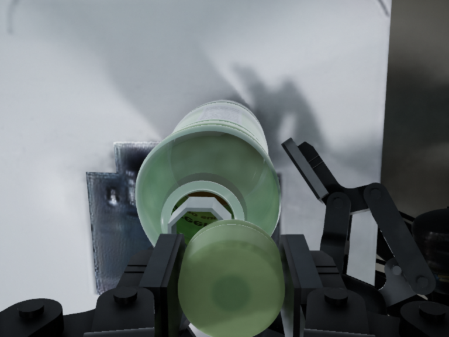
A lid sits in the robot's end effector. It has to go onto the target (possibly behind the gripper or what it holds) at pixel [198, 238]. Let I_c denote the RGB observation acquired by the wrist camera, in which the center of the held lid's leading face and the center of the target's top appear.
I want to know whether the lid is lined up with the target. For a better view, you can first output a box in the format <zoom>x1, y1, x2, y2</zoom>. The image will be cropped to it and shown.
<zoom>130, 87, 380, 337</zoom>
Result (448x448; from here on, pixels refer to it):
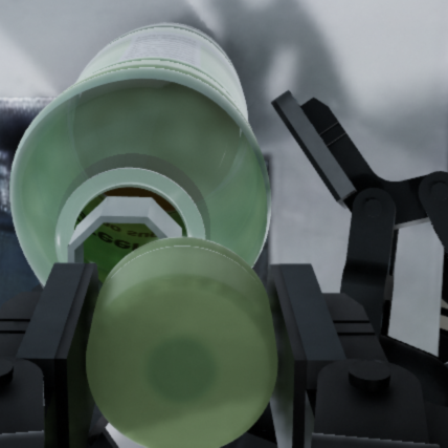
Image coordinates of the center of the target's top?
(123, 270)
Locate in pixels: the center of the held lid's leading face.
(182, 321)
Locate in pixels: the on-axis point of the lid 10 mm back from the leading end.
(182, 347)
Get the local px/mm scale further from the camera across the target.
4.8
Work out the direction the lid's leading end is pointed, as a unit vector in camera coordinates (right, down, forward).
[0.03, -0.22, 0.98]
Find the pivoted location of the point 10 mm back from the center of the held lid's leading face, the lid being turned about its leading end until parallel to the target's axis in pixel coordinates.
(181, 346)
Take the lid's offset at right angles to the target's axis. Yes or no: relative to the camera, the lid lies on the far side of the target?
No
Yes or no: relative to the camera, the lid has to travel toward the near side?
No
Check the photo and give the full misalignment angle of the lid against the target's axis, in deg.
1
